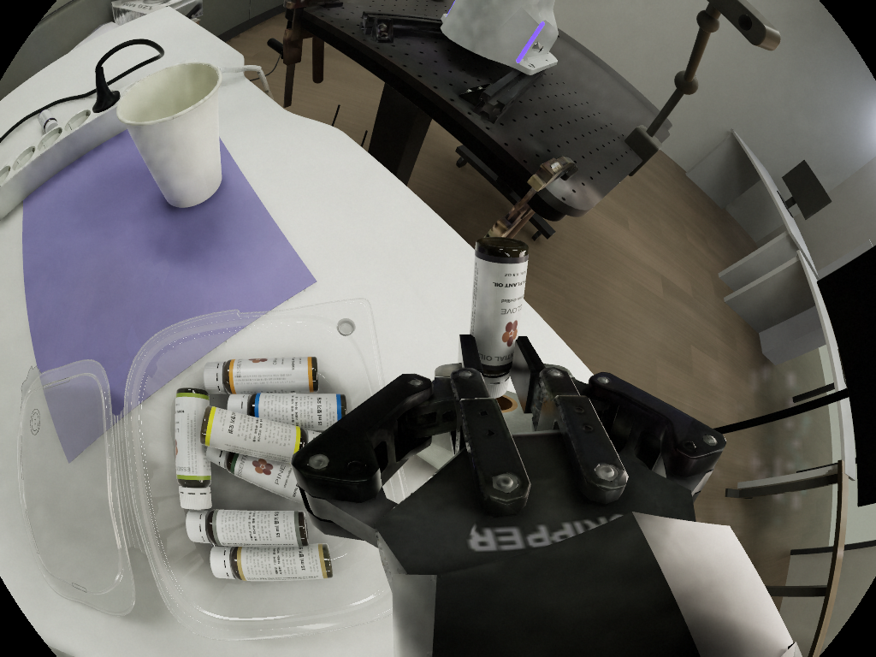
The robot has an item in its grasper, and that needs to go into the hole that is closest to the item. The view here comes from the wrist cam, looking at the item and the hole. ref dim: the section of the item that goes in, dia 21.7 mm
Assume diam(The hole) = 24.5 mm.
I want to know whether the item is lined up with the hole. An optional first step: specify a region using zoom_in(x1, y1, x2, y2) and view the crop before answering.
zoom_in(380, 270, 570, 460)
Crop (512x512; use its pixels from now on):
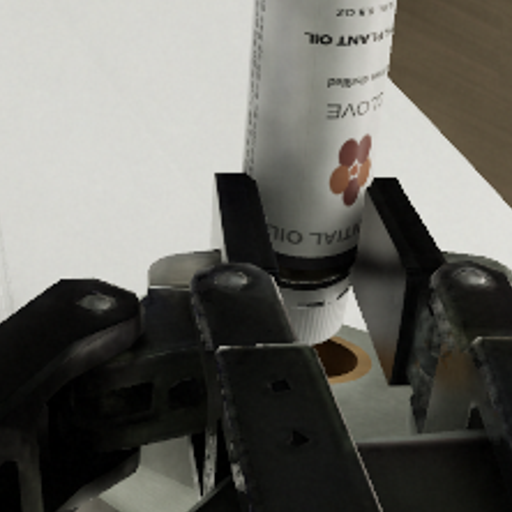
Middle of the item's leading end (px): [290, 314]
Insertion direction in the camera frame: [-0.09, 0.98, 0.19]
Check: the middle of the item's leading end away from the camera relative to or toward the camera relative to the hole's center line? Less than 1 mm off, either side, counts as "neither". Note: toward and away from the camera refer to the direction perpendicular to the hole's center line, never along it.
Toward
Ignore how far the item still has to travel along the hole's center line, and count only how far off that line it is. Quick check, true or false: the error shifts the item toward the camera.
True
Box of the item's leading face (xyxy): [237, 283, 343, 348]
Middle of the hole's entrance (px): [300, 353]
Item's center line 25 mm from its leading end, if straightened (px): [306, 193]
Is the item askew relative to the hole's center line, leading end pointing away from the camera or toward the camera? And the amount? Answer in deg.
17° away
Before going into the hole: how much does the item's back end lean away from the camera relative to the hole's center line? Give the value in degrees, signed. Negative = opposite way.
-17
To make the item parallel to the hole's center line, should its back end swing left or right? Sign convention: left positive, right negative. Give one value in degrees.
-1
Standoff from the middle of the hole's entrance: 10.1 mm
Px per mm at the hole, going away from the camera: 1.8
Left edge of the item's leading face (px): [237, 307]
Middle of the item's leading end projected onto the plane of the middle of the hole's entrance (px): [284, 360]
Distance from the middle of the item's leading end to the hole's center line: 5.7 mm
